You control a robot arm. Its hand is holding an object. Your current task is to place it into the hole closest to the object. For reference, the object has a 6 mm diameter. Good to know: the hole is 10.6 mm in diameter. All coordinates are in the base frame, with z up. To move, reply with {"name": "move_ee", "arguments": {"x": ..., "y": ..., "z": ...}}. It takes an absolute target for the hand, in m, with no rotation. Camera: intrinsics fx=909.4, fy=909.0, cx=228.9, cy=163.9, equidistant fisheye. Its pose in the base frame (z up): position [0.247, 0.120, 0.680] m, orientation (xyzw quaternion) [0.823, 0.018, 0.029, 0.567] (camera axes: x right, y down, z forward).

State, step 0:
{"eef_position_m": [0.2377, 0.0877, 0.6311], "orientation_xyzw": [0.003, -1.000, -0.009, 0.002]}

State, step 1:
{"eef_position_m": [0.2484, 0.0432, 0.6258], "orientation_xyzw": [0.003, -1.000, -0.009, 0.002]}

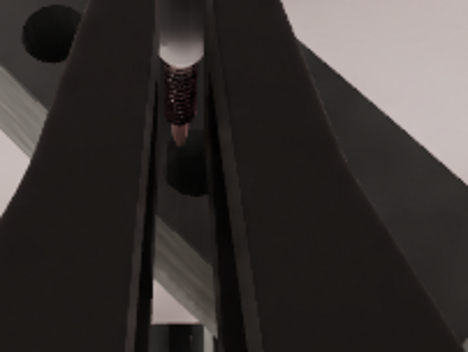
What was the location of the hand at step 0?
[0.2377, 0.0877, 0.6311]
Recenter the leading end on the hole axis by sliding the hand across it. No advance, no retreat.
{"name": "move_ee", "arguments": {"x": 0.2510, "y": 0.0432, "z": 0.6238}}
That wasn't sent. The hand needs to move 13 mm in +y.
{"name": "move_ee", "arguments": {"x": 0.2484, "y": 0.0562, "z": 0.6258}}
